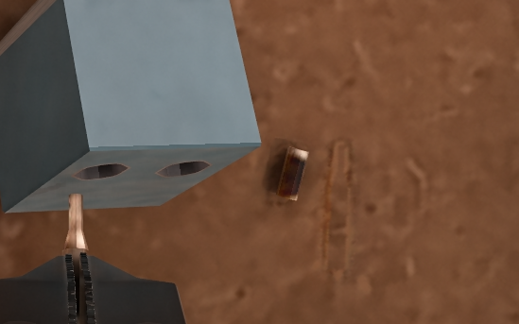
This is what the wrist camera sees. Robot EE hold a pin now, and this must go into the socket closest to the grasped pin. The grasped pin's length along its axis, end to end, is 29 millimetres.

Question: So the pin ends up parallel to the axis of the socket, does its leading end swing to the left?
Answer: yes
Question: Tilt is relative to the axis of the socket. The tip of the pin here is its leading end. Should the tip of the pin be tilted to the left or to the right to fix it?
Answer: The tip should be tilted to the left.
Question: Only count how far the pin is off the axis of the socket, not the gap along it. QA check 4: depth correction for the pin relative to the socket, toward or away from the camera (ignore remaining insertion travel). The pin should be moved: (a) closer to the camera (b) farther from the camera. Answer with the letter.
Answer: a
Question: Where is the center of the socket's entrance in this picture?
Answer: (101, 171)
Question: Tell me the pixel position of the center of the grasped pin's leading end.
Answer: (75, 195)
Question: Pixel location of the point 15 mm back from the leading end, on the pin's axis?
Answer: (75, 283)
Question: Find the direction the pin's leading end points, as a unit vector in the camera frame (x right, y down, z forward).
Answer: [0.02, -0.91, 0.41]
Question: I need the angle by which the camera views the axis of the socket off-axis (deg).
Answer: 76°
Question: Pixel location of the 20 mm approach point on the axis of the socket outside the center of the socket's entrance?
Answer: (121, 289)
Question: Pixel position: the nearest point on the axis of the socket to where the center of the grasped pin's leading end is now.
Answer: (103, 187)
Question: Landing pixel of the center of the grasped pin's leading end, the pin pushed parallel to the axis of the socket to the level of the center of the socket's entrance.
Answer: (73, 180)
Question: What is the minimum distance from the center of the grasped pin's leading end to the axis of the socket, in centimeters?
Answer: 0.55 cm
